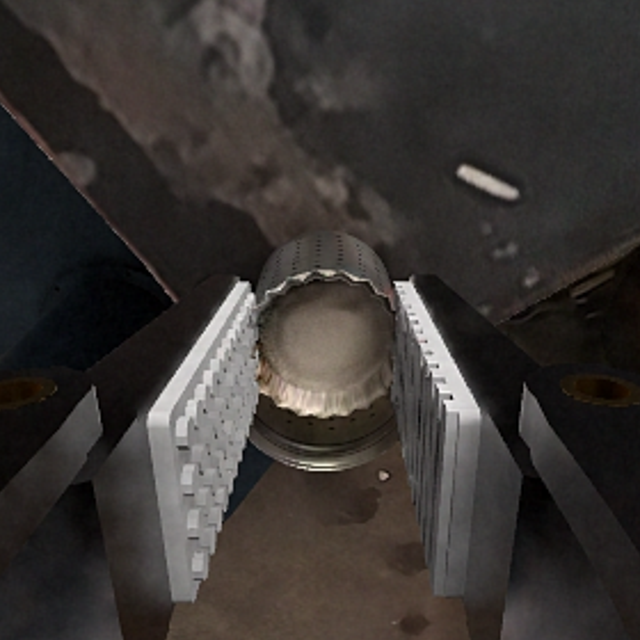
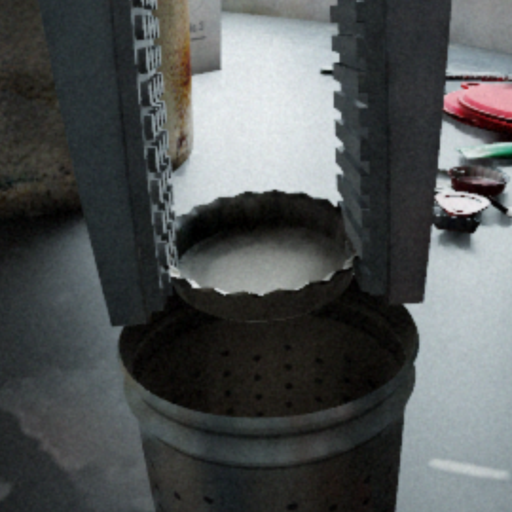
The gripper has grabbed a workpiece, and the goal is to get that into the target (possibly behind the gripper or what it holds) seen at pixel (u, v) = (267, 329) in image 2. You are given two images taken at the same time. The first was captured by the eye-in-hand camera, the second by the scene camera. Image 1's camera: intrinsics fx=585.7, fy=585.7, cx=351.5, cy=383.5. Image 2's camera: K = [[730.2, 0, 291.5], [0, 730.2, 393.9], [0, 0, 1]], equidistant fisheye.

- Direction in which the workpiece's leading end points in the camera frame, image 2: [0.03, 0.75, 0.66]
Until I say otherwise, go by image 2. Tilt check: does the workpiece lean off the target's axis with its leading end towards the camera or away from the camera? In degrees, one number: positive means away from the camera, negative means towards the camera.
5
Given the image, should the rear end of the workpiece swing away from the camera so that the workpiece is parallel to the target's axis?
Yes
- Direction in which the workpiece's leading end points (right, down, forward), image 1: [-0.03, -0.57, 0.82]
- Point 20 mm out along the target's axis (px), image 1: [325, 454]
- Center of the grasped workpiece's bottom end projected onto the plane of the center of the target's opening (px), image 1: [325, 330]
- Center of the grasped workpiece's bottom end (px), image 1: [325, 333]
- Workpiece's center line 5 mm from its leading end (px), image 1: [325, 348]
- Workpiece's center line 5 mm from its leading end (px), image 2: [261, 242]
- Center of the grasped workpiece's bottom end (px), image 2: [262, 273]
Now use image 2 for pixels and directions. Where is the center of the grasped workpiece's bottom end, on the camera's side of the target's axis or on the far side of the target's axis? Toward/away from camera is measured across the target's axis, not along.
Far side
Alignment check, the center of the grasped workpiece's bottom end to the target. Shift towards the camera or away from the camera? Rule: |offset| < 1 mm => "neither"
Towards
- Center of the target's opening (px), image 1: [325, 393]
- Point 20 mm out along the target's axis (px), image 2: [260, 176]
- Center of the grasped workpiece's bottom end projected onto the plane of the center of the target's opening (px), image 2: [263, 281]
